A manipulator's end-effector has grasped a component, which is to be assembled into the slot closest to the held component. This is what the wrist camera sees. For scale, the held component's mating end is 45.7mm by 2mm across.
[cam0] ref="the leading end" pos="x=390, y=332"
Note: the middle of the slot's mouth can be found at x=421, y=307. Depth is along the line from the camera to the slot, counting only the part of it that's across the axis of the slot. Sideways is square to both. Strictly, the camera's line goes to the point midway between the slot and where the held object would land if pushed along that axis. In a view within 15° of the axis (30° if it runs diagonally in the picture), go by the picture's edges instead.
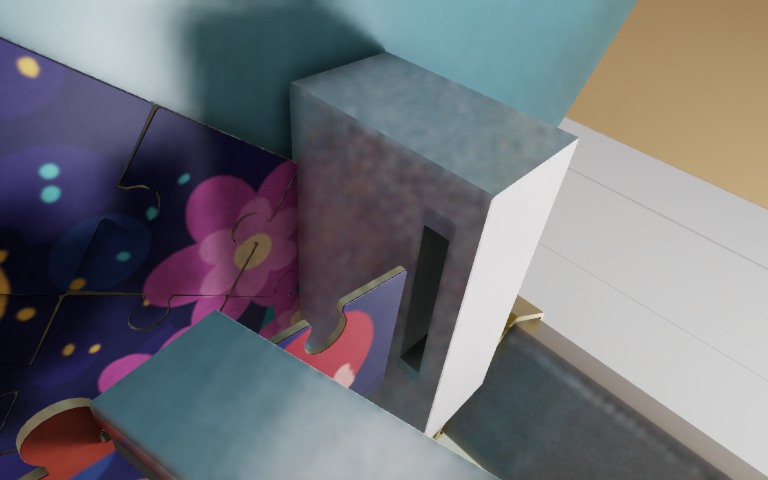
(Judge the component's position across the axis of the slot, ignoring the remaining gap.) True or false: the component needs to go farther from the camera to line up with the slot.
False

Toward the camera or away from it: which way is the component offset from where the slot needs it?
Away
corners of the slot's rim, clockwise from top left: x=424, y=224, x=449, y=240, x=418, y=373, x=399, y=357
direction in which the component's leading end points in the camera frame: [0.73, -0.37, 0.58]
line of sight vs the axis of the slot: 56 deg
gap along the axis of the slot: 9.5 mm
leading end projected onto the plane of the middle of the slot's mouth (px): x=415, y=312
